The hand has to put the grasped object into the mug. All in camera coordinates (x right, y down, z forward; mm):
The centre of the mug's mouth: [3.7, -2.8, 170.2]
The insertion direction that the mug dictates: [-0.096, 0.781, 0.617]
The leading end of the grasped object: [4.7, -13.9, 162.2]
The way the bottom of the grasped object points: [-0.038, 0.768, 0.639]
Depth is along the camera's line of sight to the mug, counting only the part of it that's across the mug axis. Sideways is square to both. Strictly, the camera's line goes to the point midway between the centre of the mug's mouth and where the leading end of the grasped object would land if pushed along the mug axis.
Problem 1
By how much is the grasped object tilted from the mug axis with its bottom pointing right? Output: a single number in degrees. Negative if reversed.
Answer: 3.2
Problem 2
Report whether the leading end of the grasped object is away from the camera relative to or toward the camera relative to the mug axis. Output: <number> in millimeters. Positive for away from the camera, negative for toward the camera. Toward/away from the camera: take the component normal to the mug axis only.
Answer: 1
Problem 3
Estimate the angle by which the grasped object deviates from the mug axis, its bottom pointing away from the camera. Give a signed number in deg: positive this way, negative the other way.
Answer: 1.8
